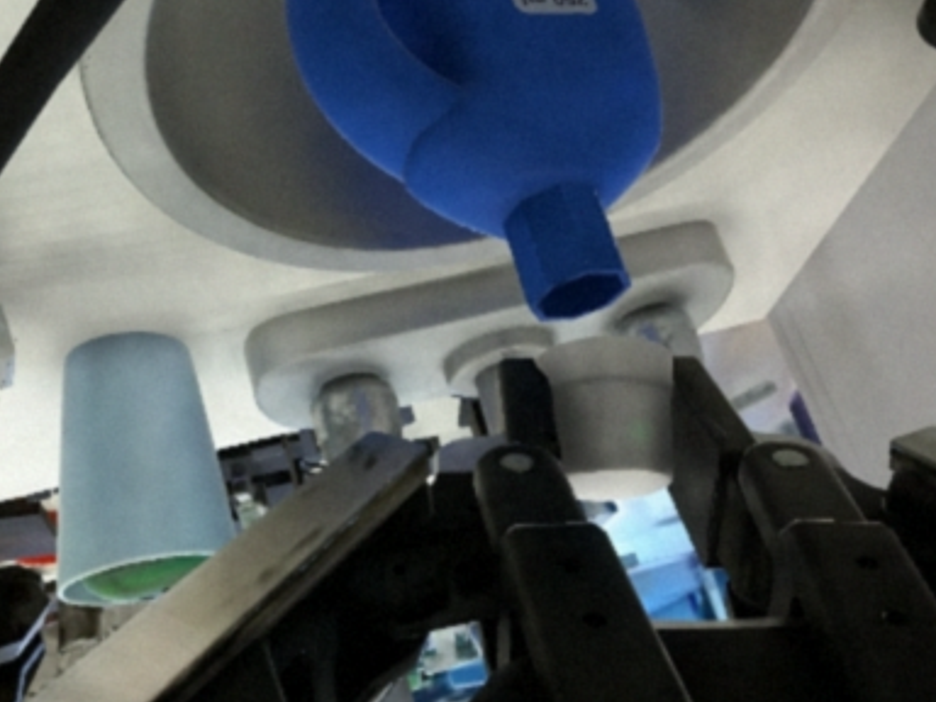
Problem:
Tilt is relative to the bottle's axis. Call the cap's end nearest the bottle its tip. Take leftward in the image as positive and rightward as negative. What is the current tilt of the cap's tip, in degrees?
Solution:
-14°
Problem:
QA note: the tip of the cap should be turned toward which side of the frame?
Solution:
Left
